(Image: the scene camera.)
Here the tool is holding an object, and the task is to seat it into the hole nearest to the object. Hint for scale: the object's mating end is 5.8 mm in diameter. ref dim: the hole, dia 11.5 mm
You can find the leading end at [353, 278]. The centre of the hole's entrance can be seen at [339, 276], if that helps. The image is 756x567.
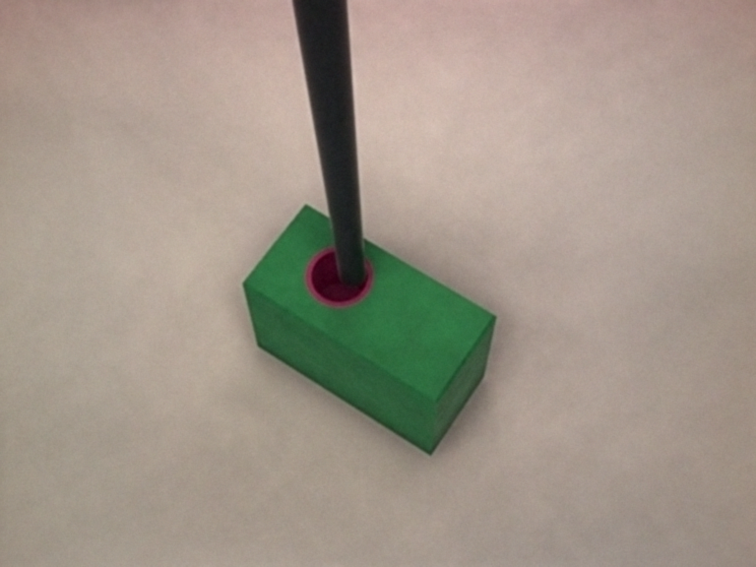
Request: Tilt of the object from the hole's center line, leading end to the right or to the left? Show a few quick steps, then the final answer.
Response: Leading end at [353, 278]
50 mm back along its center line: [334, 122]
If it were straight, that would be at [346, 142]
The difference has a component of 10.7 px to the left
At about 6.12 px/mm, that's 10.7 / 6.12 = 1.7 mm
Its upper end leans asin(1.7 / 50) = 2° that way, so its leading end points to the right
Answer: Right
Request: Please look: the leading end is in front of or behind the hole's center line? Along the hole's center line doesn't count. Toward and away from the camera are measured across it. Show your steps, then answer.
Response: Leading end at [353, 278], hole at [339, 276]
Gap along the axis ≈ 1.1 mm
Pushed straight in, it lands at [353, 280]
Its miss has a component of 5.2 px toward the viewer
Scale that way ≈ 4.44 px/mm
Offset = 5.2 / 4.44 = 1.2 mm
Answer: In front
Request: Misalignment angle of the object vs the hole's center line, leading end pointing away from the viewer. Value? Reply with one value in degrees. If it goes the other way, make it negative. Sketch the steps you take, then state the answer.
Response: Leading end at [353, 278]
50 mm back along its center line: [334, 122]
If it were straight, that would be at [346, 142]
The difference has a component of 21.1 px away from the viewer
At about 5.15 px/mm, that's 21.1 / 5.15 = 4.1 mm
Its upper end leans asin(4.1 / 50) = 5° that way, so its leading end points toward the viewer
Answer: -5
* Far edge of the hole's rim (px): [337, 250]
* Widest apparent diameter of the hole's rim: 57 px
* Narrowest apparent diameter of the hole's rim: 51 px
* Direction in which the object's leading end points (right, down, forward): [0.04, 0.51, 0.86]
